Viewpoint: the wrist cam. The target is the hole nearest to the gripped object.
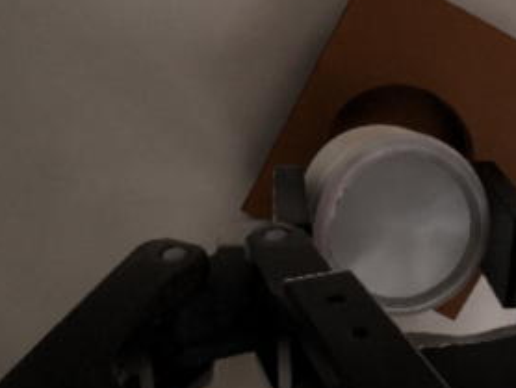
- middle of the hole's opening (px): (397, 162)
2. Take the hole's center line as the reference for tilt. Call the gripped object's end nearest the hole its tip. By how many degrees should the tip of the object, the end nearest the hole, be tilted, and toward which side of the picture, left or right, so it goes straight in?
6° to the right
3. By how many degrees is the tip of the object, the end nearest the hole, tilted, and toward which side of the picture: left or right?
6° to the left
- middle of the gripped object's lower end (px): (380, 209)
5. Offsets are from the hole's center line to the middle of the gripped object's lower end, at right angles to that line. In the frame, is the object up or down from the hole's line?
It's down from the line in the frame.
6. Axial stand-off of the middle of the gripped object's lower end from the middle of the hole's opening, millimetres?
Hard to tell when looking along the axis: roughly 9 to 29 mm. A side view would help.
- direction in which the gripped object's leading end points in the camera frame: [-0.02, -0.11, 0.99]
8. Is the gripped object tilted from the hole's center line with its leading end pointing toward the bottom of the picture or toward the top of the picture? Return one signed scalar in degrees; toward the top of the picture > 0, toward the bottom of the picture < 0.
1
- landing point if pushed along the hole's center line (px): (376, 194)
